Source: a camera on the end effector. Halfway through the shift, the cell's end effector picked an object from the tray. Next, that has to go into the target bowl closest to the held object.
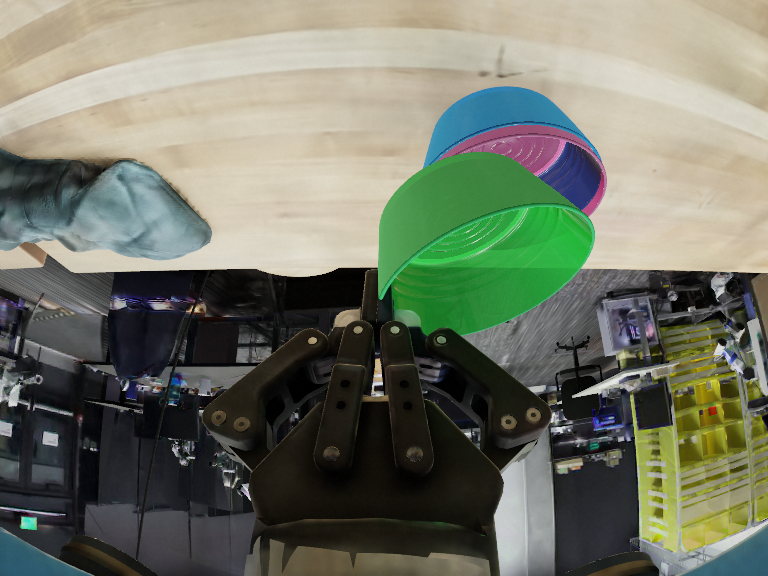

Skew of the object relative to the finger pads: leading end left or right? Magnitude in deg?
13 deg left
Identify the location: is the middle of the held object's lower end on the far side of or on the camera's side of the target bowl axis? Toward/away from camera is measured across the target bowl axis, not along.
Camera's side
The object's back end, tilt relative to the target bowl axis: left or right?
Right
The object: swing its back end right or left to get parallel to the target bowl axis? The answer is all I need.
Left
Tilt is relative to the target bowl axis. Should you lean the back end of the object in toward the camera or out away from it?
away
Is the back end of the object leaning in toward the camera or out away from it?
toward
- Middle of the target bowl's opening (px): [515, 203]
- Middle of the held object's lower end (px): [458, 213]
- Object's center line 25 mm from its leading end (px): [474, 247]
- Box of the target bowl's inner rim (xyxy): [421, 137, 604, 249]
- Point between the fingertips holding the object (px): [379, 283]
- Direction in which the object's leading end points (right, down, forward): [-0.24, -0.83, 0.50]
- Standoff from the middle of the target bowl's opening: 11.9 mm
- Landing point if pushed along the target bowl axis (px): [456, 196]
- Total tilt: 15 deg
